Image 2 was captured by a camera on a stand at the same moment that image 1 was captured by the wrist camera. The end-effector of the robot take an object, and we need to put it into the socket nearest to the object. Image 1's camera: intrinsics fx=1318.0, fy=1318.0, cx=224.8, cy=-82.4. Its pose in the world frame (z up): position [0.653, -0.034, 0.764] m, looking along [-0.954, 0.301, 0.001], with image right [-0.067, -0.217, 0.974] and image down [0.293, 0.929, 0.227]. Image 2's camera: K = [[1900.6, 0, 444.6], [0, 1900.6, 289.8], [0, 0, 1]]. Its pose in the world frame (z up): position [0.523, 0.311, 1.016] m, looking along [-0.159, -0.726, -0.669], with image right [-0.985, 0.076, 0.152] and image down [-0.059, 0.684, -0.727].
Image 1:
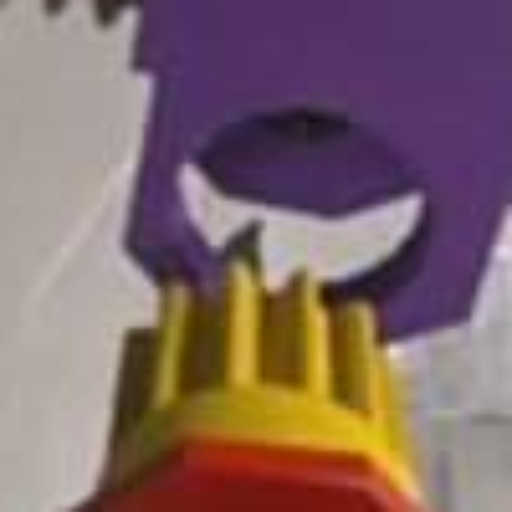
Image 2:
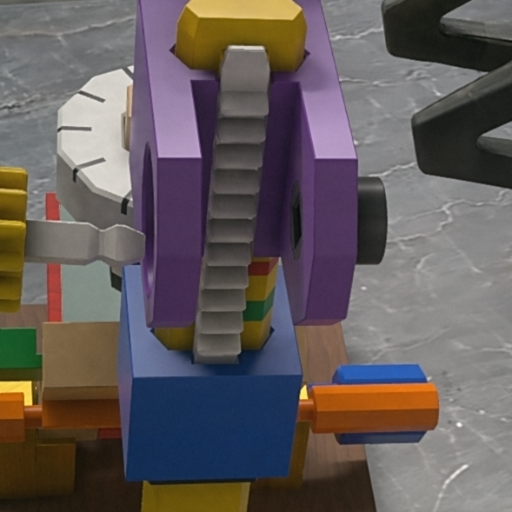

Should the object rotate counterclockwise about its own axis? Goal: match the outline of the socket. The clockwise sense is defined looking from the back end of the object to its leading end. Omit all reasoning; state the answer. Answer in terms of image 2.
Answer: yes
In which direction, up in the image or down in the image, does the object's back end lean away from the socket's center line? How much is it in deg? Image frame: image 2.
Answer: up, 4°
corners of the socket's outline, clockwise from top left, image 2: [298, 194], [300, 233], [294, 246], [292, 208]
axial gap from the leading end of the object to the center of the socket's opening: 0.0288 m
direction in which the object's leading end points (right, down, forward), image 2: [0.97, 0.05, 0.24]
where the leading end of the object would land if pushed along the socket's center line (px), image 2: [296, 247]
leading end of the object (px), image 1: [257, 237]
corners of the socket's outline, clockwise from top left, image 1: [265, 93], [305, 57], [348, 93], [307, 129]
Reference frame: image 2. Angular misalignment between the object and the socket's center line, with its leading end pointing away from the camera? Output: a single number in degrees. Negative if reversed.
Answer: 0
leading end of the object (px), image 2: [144, 247]
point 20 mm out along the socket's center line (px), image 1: [301, 180]
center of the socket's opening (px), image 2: [296, 220]
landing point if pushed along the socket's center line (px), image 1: [271, 105]
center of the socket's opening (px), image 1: [306, 93]
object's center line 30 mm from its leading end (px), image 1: [255, 430]
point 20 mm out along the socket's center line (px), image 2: [191, 220]
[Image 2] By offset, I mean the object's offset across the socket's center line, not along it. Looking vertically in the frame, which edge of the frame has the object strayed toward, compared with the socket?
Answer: The bottom edge
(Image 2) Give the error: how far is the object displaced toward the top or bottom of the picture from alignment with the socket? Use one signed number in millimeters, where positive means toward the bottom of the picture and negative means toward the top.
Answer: +5.0 mm
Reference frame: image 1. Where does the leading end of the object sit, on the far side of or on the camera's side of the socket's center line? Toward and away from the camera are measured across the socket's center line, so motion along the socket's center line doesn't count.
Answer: far side
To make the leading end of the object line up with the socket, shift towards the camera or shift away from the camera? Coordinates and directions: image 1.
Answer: towards
